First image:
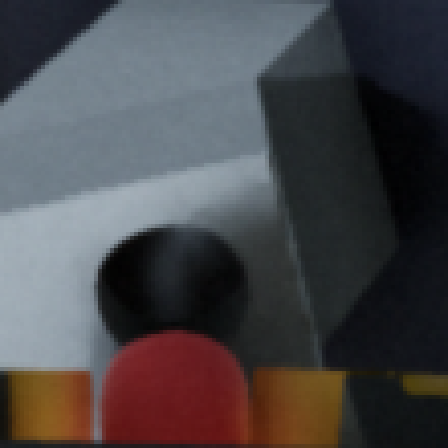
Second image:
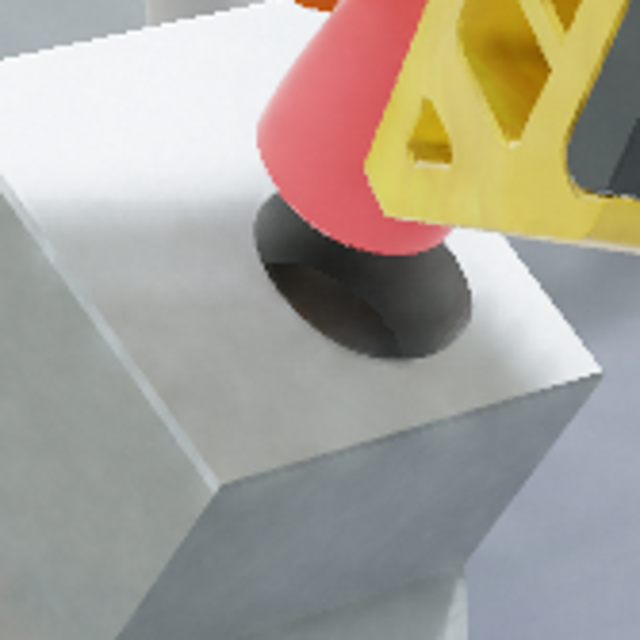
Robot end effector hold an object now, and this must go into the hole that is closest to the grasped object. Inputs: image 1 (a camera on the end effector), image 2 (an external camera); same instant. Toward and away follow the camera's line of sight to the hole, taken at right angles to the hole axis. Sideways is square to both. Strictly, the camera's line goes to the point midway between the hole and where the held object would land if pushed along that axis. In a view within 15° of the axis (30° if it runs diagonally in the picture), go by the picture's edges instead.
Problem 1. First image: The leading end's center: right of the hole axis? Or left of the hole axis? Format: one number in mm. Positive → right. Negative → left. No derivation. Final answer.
0.0
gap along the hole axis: 10.9 mm
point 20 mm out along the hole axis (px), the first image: (174, 385)
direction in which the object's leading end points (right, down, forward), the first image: [0.03, -0.57, 0.82]
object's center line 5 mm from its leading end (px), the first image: (174, 417)
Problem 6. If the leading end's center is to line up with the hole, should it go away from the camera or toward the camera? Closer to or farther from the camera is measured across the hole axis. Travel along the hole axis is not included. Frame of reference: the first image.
toward
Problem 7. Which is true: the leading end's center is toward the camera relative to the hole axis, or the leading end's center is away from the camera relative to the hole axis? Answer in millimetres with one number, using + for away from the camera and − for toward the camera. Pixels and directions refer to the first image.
6.4
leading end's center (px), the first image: (174, 393)
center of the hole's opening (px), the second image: (364, 267)
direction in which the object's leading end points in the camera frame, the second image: [-0.45, 0.61, 0.65]
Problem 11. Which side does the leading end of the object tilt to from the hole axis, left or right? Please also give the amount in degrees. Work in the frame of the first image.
right, 1°
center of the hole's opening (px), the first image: (172, 295)
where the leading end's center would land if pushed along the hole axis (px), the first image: (173, 344)
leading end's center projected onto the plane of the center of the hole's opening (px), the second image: (291, 269)
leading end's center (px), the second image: (355, 174)
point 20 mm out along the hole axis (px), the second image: (483, 92)
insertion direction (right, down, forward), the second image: [-0.45, 0.60, 0.66]
